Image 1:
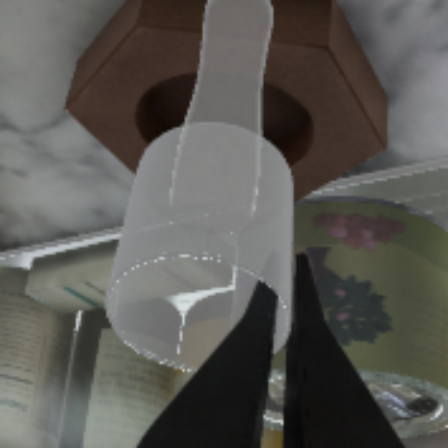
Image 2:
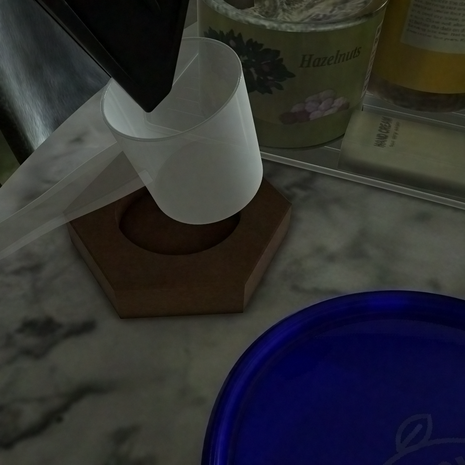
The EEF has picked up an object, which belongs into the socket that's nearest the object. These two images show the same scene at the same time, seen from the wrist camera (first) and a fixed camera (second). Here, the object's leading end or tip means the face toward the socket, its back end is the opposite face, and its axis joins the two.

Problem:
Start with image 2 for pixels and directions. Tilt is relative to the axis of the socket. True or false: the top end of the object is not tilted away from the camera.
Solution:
True
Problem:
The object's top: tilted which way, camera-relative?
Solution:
Toward the camera.
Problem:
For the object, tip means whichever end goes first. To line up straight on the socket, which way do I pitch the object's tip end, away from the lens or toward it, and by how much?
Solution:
Toward the lens, 7°
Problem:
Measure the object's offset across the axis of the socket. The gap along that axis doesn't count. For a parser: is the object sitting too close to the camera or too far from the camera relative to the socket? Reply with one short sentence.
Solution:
It is too far from the camera.
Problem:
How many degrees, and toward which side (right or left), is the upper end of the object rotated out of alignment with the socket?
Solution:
14° to the left
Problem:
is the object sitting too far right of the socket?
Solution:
yes
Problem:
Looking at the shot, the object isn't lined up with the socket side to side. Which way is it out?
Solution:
Right
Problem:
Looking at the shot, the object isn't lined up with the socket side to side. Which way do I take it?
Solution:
Left
